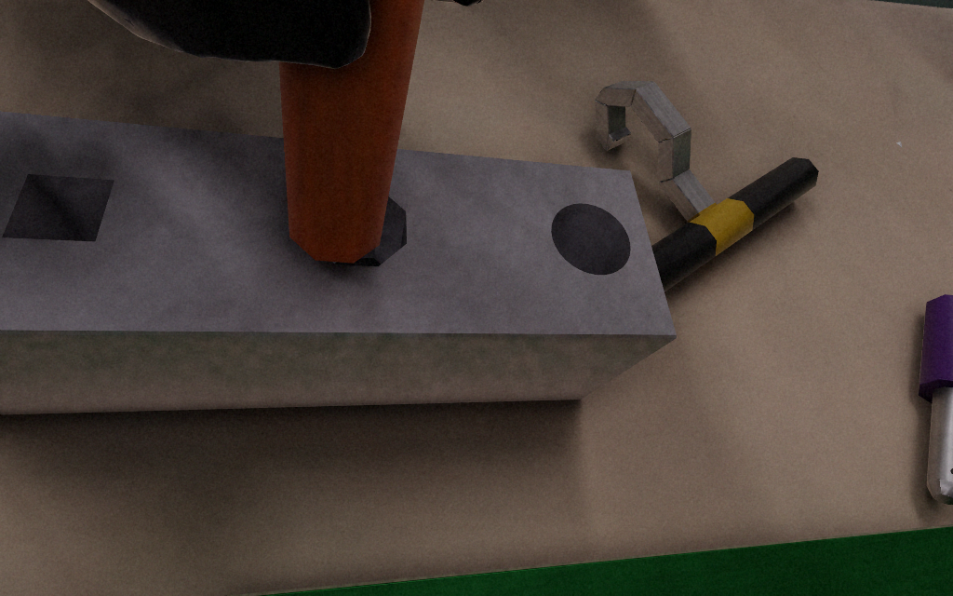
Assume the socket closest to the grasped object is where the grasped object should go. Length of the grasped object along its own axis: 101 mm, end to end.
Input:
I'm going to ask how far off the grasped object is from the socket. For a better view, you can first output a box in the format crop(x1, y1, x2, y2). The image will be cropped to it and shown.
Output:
crop(120, 30, 490, 400)
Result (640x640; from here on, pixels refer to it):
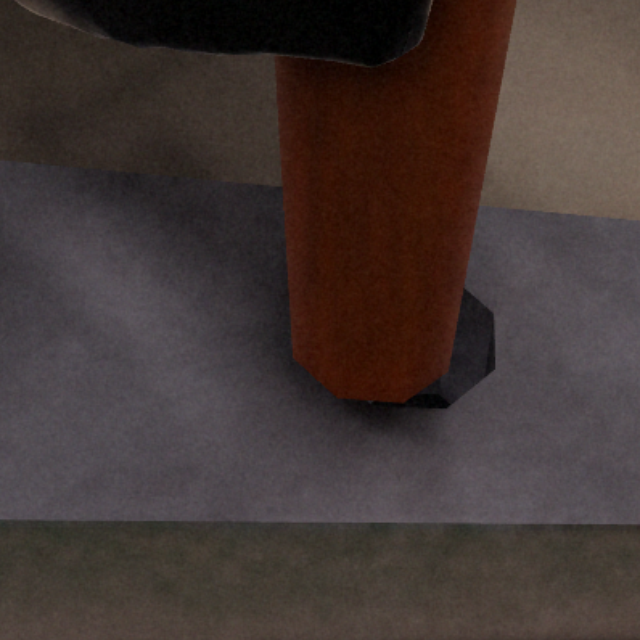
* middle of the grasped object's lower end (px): (373, 342)
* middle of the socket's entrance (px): (412, 336)
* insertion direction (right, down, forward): [-0.22, 0.44, 0.87]
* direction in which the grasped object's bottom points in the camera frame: [-0.27, 0.52, 0.81]
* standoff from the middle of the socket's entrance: 0.003 m
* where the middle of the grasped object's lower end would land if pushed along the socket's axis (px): (374, 357)
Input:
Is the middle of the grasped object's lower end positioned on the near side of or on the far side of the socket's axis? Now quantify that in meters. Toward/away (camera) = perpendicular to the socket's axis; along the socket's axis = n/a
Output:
near side, 0.003 m
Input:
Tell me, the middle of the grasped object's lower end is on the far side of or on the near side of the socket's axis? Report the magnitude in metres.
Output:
near side, 0.003 m
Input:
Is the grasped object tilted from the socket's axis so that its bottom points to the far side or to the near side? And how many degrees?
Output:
near side, 5.0°
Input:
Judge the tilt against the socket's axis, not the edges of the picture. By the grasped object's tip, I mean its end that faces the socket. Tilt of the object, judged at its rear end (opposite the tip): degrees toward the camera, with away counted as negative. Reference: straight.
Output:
-5.0°
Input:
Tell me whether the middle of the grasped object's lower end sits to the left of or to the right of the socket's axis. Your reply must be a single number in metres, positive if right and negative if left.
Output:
-0.004
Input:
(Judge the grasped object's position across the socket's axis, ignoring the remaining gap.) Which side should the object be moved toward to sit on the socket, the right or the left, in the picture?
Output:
right
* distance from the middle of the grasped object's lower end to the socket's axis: 0.005 m
